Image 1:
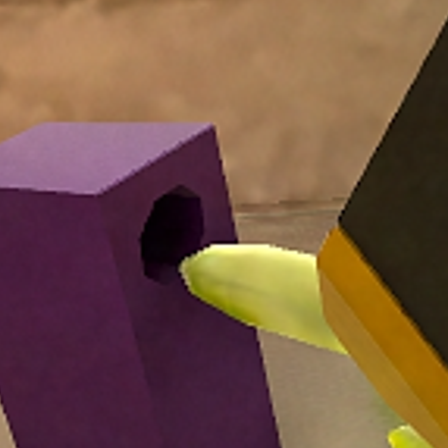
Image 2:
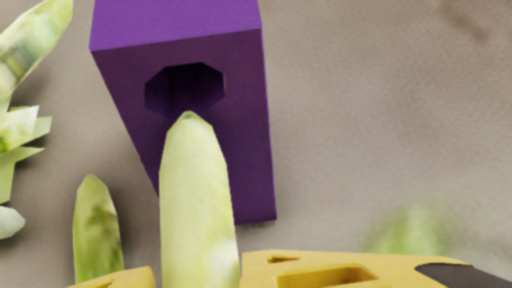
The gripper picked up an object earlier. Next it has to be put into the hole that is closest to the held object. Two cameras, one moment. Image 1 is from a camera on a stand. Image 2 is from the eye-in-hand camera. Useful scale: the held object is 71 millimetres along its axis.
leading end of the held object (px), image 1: (183, 265)
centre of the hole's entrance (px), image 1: (173, 235)
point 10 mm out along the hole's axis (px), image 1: (221, 240)
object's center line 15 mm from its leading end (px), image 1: (260, 285)
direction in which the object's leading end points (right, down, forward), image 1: [-0.76, -0.19, 0.62]
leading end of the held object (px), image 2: (187, 113)
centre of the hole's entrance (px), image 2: (184, 91)
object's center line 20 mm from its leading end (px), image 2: (194, 201)
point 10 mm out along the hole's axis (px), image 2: (185, 130)
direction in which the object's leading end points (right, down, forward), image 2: [-0.13, -0.86, 0.50]
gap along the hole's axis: 1.0 mm
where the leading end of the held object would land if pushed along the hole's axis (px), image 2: (187, 109)
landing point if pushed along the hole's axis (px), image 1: (179, 264)
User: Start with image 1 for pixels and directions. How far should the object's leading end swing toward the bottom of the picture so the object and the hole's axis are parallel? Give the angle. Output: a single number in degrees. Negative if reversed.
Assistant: +5
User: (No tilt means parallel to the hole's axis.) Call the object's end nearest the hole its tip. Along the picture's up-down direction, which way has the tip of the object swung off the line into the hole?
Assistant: Upward
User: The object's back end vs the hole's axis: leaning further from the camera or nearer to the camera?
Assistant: further
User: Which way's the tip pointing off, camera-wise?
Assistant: Toward the camera.
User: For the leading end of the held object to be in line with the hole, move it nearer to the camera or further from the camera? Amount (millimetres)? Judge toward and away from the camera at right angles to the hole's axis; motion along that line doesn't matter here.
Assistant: nearer, 2.5 mm
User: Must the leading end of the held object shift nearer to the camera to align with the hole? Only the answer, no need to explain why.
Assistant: yes
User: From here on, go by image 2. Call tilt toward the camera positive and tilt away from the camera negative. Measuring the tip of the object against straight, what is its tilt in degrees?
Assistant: +7°
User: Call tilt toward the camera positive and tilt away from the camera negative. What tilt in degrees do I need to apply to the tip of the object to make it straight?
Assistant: -7°
